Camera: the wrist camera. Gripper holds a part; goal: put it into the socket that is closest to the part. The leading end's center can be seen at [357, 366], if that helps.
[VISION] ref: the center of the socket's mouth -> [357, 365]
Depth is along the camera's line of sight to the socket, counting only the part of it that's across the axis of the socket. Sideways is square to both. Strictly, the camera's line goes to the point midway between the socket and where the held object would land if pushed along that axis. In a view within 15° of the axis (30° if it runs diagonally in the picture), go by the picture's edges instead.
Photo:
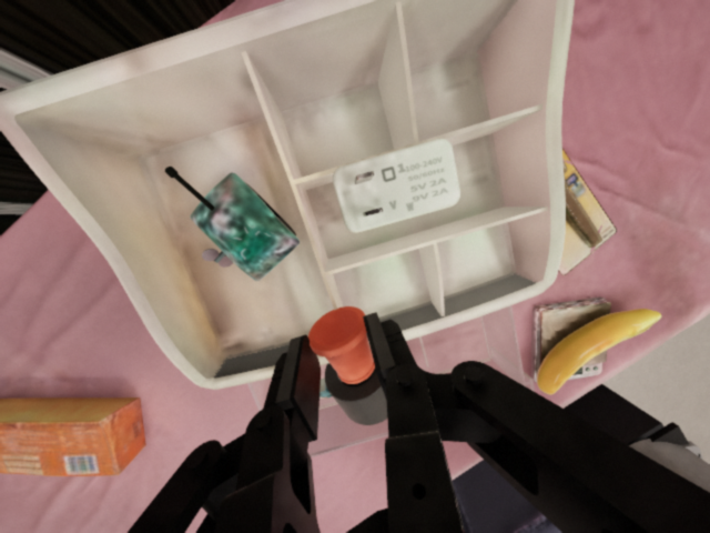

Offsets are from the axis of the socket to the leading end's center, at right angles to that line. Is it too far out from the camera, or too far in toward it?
Too far in toward the camera, 17 mm.

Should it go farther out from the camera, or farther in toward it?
Farther out from the camera, 17 mm.

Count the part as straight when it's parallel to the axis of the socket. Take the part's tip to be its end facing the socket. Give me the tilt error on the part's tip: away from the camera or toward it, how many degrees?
Toward the camera, 5°

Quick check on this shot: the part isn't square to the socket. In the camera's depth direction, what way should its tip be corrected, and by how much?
Away from the camera, 5°

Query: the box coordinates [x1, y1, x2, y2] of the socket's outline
[336, 347, 377, 386]

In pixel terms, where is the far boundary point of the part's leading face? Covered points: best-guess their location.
[349, 354]

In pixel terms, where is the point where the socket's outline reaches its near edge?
[366, 382]

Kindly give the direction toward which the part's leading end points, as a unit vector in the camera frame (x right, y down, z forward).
[0.34, 0.83, 0.43]

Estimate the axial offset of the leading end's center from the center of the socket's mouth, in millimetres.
20 mm

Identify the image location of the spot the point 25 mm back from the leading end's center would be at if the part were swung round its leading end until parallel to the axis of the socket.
[339, 336]

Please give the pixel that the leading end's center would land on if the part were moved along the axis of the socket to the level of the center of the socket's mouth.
[368, 386]

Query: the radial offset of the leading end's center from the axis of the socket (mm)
17 mm
